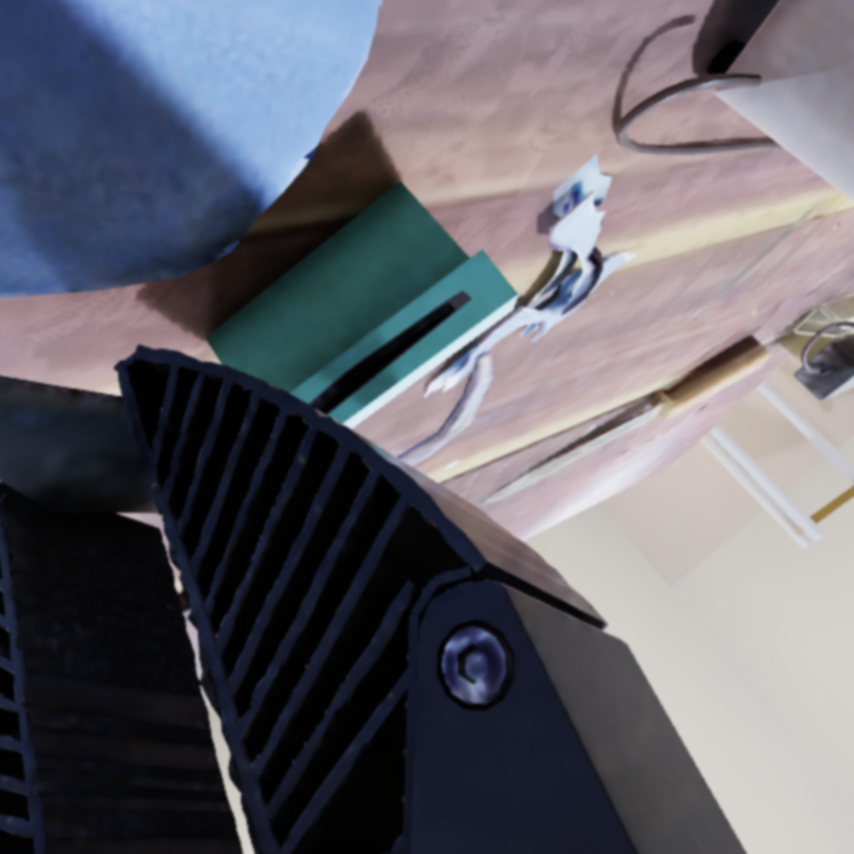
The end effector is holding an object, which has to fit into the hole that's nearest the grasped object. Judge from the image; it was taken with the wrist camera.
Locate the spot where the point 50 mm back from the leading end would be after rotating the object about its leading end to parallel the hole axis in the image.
(425, 459)

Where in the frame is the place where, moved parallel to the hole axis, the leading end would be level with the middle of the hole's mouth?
(438, 445)

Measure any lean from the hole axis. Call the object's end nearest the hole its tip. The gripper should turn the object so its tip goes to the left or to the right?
So the tip goes to the left.

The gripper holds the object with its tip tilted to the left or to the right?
The tip is tilted to the right.

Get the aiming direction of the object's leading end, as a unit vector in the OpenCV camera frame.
[0.49, 0.17, 0.86]

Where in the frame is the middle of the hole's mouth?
(373, 363)

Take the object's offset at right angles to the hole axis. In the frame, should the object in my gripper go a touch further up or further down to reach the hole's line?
up

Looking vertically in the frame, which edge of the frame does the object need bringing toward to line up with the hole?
The top edge

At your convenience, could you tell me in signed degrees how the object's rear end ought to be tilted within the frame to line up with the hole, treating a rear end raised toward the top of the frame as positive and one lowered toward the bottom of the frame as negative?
-4°

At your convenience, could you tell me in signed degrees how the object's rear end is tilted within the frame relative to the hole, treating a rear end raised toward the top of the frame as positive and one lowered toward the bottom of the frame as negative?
+4°

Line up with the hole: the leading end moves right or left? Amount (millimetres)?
left, 13.5 mm

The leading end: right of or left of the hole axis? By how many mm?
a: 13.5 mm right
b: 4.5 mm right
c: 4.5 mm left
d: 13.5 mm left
a

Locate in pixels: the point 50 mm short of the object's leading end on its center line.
(332, 437)

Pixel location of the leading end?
(438, 445)
